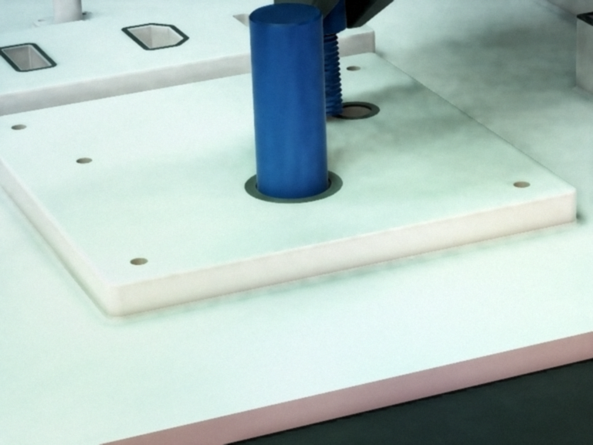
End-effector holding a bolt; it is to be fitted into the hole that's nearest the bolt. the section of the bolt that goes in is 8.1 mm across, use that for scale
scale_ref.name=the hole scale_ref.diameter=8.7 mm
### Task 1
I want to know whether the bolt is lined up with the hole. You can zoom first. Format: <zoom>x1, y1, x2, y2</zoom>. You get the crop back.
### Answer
<zoom>240, 30, 390, 180</zoom>
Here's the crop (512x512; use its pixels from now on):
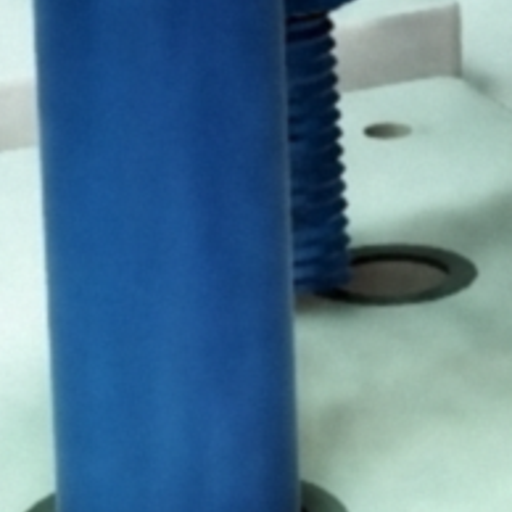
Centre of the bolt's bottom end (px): (296, 280)
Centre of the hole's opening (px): (388, 274)
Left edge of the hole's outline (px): (326, 276)
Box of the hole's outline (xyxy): [328, 253, 449, 295]
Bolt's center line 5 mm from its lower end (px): (291, 212)
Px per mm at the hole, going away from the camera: 4.8
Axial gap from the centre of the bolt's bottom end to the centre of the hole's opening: 2 mm
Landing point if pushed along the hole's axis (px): (297, 303)
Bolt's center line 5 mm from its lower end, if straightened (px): (294, 214)

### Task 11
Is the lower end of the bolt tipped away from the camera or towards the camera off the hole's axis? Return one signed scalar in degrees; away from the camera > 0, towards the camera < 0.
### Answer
-7

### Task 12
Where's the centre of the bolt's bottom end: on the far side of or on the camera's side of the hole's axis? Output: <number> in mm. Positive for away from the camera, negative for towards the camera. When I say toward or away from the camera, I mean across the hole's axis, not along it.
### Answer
-5

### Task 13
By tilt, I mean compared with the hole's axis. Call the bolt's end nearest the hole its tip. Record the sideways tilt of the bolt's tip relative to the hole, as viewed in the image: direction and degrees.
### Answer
Right, 2°

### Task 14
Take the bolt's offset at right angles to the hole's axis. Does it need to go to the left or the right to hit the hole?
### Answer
right
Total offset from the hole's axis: 9 mm
